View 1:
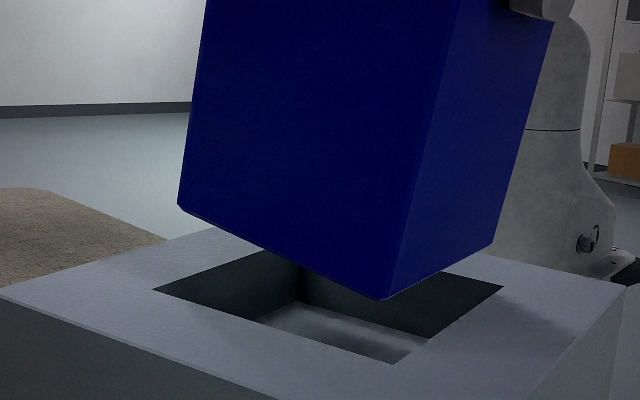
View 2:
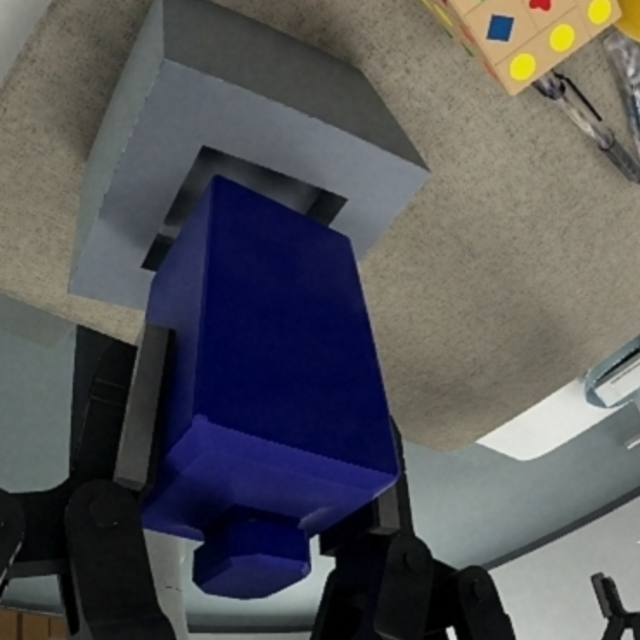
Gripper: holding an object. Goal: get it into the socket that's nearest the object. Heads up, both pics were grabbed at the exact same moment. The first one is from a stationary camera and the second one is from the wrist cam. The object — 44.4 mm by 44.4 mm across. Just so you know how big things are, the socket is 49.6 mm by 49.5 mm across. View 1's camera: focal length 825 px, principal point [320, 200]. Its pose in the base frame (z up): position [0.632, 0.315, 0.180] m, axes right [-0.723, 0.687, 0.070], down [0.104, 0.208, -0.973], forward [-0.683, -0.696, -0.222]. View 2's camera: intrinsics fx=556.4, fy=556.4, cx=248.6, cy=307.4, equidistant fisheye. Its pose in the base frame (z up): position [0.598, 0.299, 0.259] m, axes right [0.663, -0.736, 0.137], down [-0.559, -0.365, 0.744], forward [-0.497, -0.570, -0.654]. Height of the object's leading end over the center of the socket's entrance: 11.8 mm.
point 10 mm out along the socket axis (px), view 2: [246, 254]
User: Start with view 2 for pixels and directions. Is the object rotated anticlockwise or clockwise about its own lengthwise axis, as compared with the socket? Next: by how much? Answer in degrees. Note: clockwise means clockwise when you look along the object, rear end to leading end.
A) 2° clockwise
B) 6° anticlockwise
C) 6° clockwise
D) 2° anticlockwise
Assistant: A
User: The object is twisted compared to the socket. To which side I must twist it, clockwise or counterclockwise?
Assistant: Counterclockwise
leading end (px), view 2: [247, 259]
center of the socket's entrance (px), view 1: [336, 288]
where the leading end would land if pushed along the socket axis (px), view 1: [335, 287]
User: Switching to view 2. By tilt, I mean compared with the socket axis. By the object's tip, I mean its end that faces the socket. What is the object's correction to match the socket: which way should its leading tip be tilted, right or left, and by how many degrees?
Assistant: Left, 7 degrees
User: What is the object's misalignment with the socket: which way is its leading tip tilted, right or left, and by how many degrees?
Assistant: Right, 7 degrees
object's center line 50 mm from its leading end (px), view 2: [248, 394]
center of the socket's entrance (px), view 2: [242, 233]
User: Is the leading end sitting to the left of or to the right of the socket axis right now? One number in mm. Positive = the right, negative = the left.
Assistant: 0
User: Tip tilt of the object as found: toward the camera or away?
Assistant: As found, the tip is tilted 6° away from the camera.
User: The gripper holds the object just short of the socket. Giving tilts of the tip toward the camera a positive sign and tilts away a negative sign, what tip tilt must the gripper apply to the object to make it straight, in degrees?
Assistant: +6°
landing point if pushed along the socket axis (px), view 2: [242, 234]
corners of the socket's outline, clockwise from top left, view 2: [202, 144], [349, 198], [272, 301], [139, 268]
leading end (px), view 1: [340, 228]
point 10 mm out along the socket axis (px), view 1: [340, 237]
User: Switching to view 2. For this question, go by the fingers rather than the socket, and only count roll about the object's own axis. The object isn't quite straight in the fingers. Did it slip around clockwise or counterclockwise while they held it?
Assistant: It slipped around clockwise, 6 degrees.
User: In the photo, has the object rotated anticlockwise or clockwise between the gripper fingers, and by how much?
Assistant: It has rotated 6° clockwise between the fingers.
